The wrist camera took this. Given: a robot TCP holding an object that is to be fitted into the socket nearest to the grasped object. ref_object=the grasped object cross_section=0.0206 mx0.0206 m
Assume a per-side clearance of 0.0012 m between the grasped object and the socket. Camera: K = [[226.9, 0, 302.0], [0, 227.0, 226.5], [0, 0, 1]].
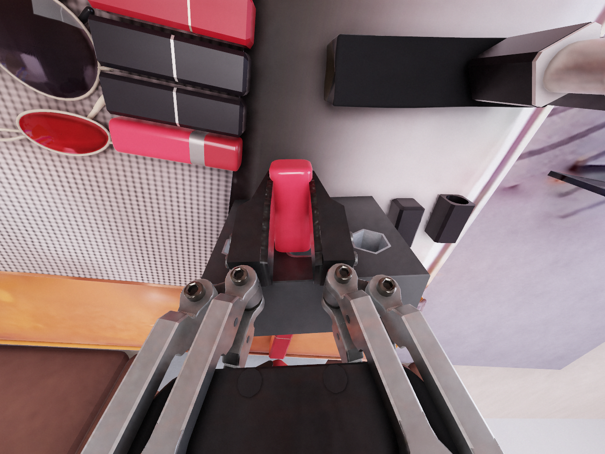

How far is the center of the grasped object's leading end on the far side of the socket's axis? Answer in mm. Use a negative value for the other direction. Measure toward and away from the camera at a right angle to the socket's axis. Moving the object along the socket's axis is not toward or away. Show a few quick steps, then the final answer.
Leading end at (292, 241), socket at (307, 242)
Gap along the axis ≈ 2.7 mm
Pushed straight in, it lands at (293, 245)
Its miss has a component of 2.2 px towards the camera
Scale that way ≈ 1.01 px/mm
Offset = 2.2 / 1.01 = 2.2 mm
Final answer: -2.2
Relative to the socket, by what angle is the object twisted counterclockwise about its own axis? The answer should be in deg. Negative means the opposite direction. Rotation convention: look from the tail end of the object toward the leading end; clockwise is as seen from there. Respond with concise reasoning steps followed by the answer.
Across its leading end, its midline runs from (275, 241) to (310, 241)
Matched to the socket, that would run from (275, 242) to (310, 241)
So it's rolled about 2° clockwise
Final answer: -2
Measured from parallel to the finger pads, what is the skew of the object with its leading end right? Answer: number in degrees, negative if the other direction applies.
0
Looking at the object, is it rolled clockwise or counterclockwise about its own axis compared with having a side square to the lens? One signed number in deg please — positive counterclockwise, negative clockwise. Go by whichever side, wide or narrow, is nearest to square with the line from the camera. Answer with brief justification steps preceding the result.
Across its leading end, its midline runs from (275, 241) to (310, 241)
Square to the camera, that would run from (275, 242) to (310, 241)
So it's rolled about 1° clockwise
Final answer: -1
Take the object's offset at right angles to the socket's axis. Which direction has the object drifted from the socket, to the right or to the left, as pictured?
It has drifted to the left.
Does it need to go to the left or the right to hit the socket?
right
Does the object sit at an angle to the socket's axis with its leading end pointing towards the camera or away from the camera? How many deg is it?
towards, 2°
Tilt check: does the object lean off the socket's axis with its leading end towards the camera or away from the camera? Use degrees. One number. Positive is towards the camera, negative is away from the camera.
2
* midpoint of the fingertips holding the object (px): (291, 172)
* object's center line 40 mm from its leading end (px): (291, 175)
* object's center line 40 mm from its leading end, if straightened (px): (290, 176)
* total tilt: 2°
